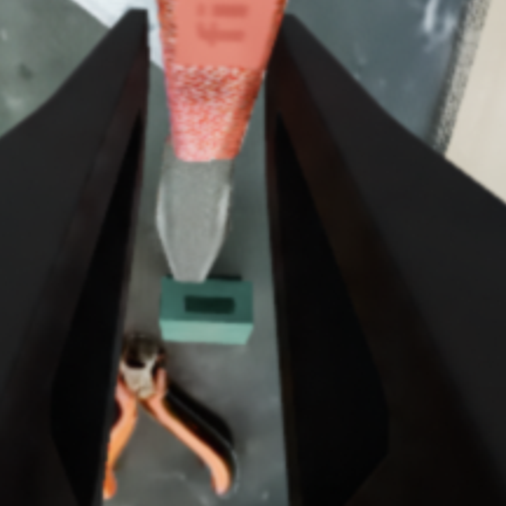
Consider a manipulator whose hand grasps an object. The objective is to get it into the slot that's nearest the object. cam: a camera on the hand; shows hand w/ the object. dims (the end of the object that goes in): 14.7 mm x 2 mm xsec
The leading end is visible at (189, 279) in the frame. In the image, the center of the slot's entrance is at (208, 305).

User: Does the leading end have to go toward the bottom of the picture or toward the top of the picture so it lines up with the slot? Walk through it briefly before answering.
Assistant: Leading end at (189, 279), slot at (208, 305)
Gap along the axis ≈ 24.9 mm
Pushed straight in, it lands at (189, 297)
Its miss has a component of 7.5 px toward the top of the picture
Scale that way ≈ 3.03 px/mm
Offset = 7.5 / 3.03 = 2.5 mm
Final answer: down
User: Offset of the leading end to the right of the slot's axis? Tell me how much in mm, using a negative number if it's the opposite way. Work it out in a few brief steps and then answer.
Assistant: Leading end at (189, 279), slot at (208, 305)
Gap along the axis ≈ 24.9 mm
Pushed straight in, it lands at (189, 297)
Its miss has a component of 19.4 px to the left
Scale that way ≈ 2.91 px/mm
Offset = 19.4 / 2.91 = 6.7 mm
Final answer: -6.7
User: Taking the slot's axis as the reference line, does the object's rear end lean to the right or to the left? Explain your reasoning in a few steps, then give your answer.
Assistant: Leading end at (189, 279)
50 mm back along its center line: (194, 224)
If it were straight, that would be at (188, 227)
The difference has a component of 5.9 px to the right
At about 4.05 px/mm, that's 5.9 / 4.05 = 1.5 mm
Its rear end leans asin(1.5 / 50) = 2° that way, so its leading end points to the left
Final answer: right
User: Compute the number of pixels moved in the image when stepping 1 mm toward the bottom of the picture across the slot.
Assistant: 3.1
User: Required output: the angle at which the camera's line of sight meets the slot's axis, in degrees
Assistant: 12
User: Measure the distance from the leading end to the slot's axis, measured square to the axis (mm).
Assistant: 7.1
